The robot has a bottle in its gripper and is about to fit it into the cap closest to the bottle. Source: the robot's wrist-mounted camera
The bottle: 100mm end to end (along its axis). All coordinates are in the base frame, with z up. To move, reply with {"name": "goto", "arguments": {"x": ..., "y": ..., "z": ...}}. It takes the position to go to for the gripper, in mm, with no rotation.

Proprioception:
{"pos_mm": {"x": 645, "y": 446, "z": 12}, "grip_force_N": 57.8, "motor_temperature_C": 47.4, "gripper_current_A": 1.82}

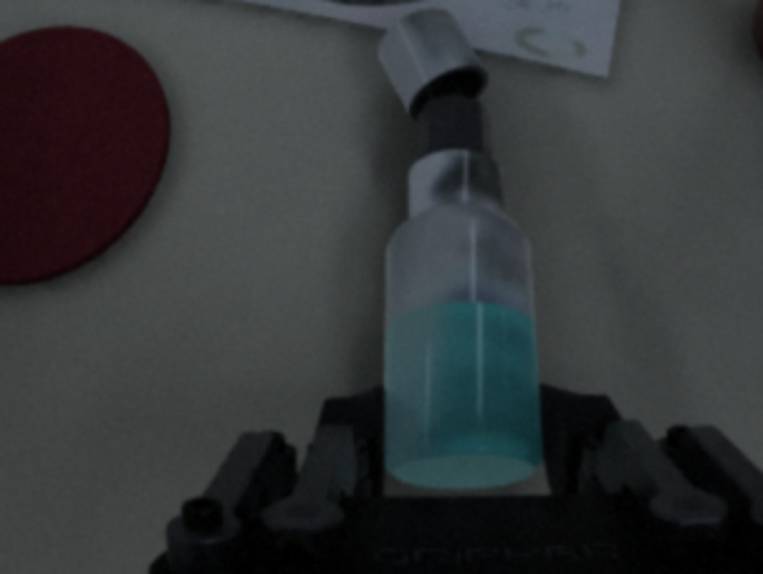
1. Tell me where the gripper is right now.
{"x": 645, "y": 446, "z": 12}
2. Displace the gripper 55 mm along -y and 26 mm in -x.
{"name": "goto", "arguments": {"x": 619, "y": 391, "z": 12}}
